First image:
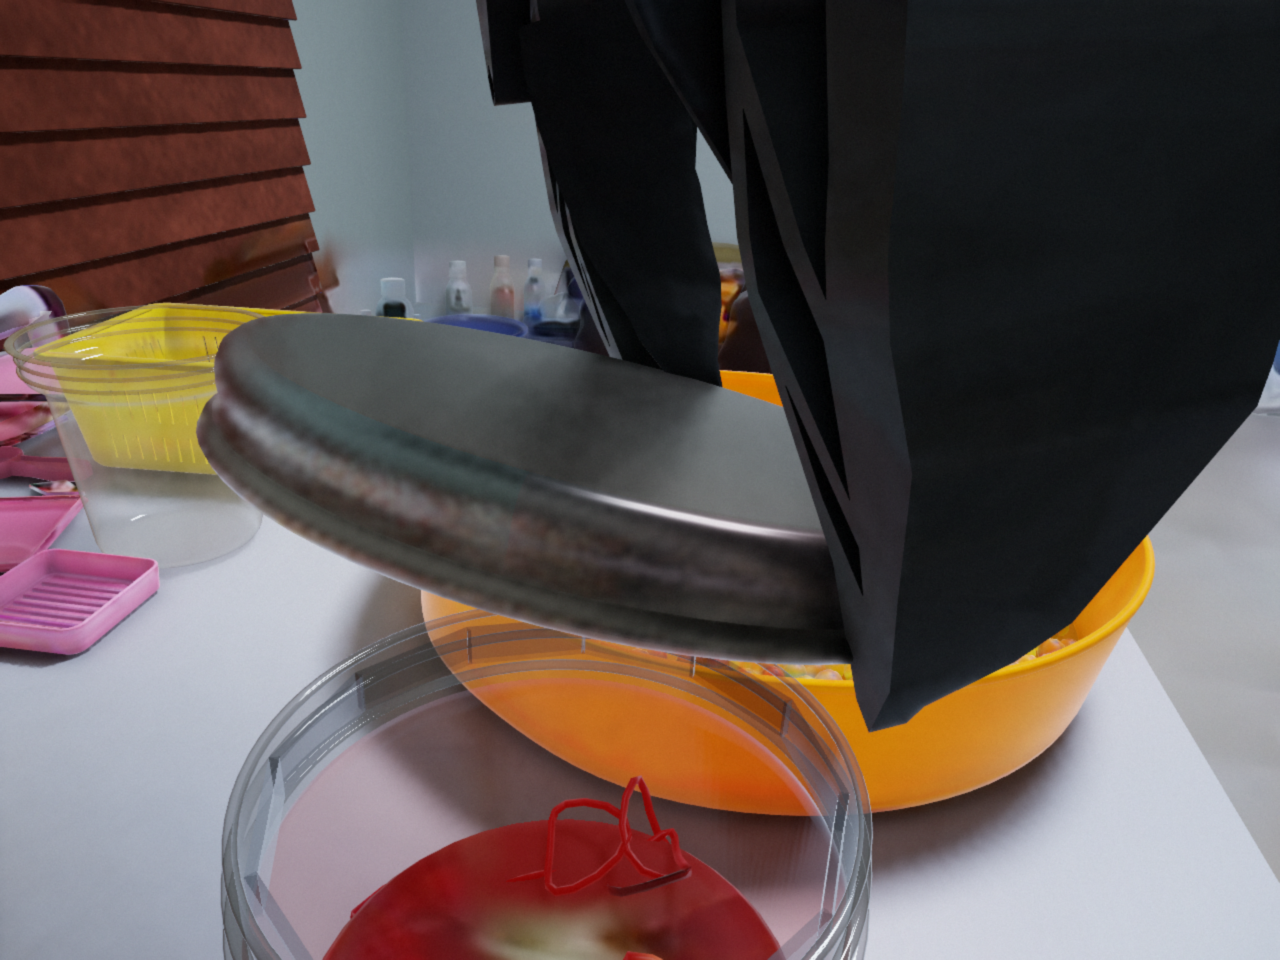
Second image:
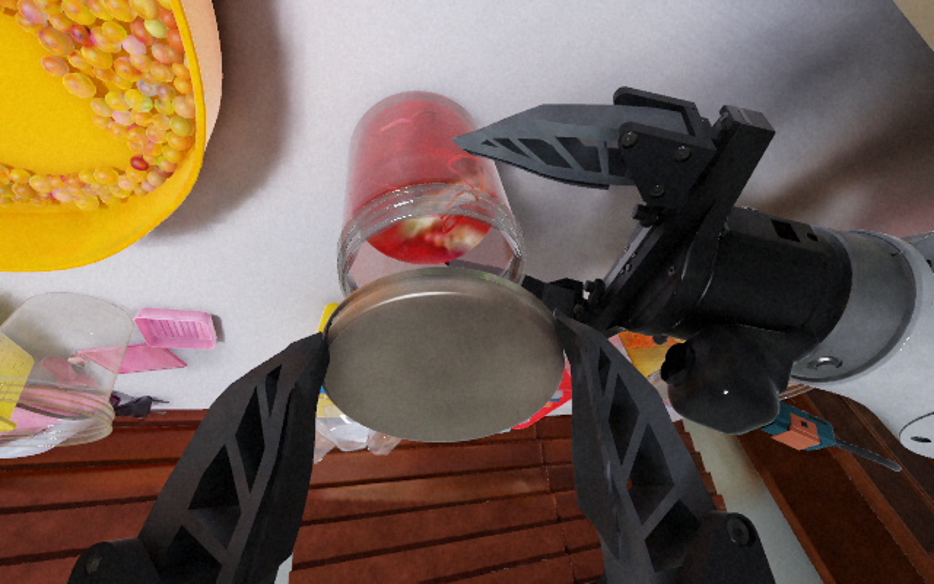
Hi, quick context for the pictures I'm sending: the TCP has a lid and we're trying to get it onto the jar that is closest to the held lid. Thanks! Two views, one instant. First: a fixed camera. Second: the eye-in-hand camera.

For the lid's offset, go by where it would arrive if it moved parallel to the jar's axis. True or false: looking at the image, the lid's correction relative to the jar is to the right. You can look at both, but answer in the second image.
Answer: True
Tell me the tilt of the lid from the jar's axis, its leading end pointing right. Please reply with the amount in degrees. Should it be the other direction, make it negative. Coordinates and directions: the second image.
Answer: 6.0
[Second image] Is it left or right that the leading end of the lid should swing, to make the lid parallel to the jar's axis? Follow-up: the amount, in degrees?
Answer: Left, 6.0 degrees
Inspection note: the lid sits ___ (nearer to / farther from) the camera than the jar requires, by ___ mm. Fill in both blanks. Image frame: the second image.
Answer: Nearer to, 5 mm
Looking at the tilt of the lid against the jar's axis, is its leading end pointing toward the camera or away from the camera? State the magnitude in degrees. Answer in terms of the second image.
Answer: Away, 13.4 degrees
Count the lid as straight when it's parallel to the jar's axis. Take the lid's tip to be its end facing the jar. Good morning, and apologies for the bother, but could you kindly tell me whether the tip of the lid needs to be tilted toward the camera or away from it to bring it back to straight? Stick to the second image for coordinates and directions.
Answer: Toward
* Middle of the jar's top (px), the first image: [558, 762]
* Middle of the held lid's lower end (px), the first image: [599, 485]
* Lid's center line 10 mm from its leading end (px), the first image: [619, 403]
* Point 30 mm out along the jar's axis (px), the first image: [560, 565]
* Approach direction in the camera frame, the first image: [-0.05, 0.91, 0.41]
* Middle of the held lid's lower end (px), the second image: [443, 360]
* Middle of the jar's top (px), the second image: [436, 284]
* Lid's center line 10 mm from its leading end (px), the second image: [443, 383]
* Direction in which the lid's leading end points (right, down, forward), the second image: [-0.05, -0.64, 0.77]
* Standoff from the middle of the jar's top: 4.0 cm
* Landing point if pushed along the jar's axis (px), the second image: [433, 277]
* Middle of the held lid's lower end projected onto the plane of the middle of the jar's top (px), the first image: [590, 751]
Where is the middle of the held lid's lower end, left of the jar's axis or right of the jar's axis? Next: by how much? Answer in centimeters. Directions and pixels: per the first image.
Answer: Right, 0.4 cm
